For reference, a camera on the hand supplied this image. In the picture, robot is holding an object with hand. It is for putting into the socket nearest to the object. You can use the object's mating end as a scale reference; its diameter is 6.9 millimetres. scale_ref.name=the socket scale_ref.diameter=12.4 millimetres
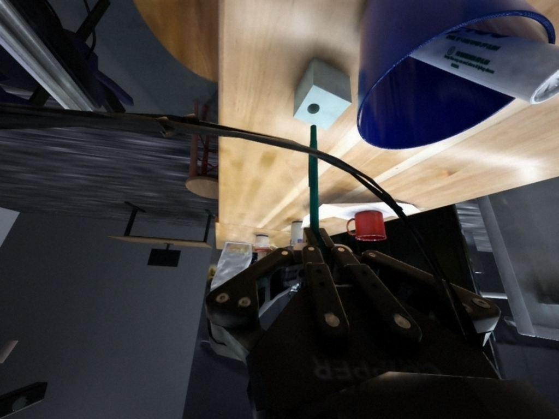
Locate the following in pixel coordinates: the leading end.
(313,126)
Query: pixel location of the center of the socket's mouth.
(313,108)
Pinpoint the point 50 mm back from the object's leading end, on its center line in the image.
(313,174)
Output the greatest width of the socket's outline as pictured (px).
13 px
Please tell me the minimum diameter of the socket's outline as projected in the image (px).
10 px
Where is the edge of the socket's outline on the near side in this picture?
(313,103)
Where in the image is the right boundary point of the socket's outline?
(319,108)
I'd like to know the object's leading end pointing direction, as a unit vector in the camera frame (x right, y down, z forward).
[0.02, -0.99, 0.16]
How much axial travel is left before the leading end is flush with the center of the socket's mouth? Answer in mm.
20.5 mm
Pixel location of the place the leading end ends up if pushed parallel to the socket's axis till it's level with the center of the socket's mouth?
(313,110)
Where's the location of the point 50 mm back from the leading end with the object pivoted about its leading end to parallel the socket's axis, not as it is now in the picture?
(313,170)
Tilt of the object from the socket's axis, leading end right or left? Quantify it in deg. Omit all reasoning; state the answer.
left, 1 degree
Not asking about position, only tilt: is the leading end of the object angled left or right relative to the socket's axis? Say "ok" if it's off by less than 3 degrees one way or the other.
ok
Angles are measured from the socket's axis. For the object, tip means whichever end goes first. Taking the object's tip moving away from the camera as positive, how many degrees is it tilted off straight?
-10°
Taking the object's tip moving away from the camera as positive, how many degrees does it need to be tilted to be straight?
10°
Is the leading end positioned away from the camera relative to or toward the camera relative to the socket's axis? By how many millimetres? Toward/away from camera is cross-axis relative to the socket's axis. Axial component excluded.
away, 1.7 mm
